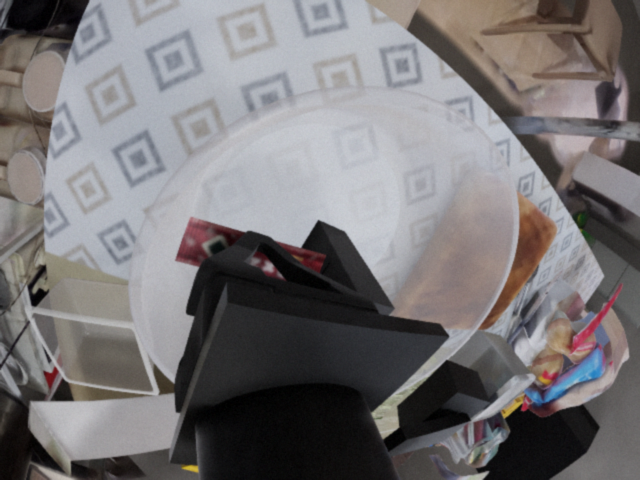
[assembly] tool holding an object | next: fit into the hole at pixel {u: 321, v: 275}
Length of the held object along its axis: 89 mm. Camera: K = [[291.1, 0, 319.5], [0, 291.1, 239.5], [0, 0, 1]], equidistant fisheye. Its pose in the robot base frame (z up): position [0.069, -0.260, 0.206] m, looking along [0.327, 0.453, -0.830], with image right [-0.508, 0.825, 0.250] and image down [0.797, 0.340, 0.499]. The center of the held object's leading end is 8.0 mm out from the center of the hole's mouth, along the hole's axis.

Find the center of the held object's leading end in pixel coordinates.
(319, 273)

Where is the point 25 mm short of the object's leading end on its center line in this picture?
(284, 265)

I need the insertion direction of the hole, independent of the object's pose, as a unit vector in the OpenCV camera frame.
[0.82, 0.34, 0.45]

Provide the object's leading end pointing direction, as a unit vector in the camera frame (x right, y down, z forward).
[0.84, 0.25, 0.49]

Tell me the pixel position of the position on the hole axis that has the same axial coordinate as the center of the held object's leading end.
(311, 271)

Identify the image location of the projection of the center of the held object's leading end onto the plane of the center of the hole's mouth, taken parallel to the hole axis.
(329, 277)

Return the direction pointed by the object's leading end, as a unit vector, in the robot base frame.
[-0.06, 1.00, -0.07]

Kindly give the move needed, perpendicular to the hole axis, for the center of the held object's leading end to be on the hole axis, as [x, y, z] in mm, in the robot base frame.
[5.5, 0.0, -9.5]

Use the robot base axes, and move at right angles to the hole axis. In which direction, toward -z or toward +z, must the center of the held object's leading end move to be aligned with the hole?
-z

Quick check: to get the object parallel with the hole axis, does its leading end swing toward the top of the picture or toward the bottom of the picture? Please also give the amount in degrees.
5° down

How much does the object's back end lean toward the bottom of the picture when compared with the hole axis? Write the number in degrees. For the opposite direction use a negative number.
+5

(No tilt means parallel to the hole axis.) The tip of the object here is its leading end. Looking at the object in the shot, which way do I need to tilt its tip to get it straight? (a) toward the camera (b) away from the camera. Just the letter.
a

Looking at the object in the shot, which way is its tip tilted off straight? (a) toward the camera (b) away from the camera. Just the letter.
b

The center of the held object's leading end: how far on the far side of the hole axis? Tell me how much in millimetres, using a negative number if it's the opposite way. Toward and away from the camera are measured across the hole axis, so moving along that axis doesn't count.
-11

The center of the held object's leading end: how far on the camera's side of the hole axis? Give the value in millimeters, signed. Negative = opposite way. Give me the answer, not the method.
+11
